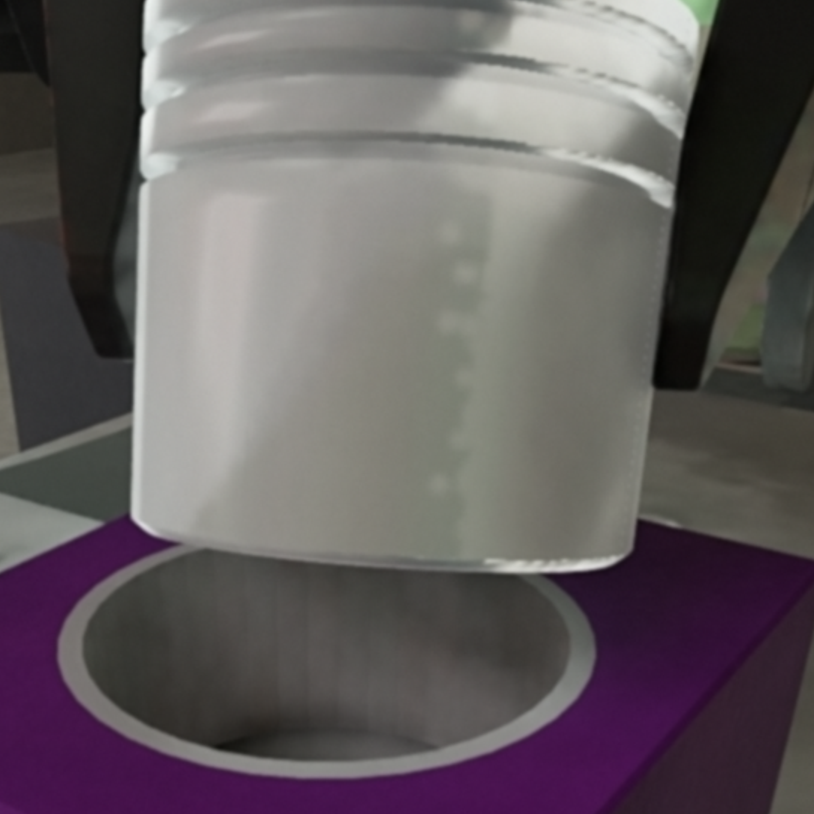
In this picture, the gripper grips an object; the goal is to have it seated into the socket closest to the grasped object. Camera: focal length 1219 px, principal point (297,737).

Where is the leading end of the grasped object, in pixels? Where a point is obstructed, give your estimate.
(378,540)
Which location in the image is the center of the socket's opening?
(325,628)
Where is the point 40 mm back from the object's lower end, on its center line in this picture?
(416,54)
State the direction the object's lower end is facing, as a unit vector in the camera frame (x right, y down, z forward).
[-0.06, 0.97, 0.25]
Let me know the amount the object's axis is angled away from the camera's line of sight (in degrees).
85°
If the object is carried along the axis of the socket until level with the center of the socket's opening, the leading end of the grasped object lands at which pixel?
(376,628)
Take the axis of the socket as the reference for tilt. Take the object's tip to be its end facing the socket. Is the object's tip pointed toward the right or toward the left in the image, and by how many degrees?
Toward the left, 3°
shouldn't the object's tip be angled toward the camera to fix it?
no
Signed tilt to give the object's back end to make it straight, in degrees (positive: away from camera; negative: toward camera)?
-18°
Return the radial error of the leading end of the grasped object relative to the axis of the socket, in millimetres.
5 mm
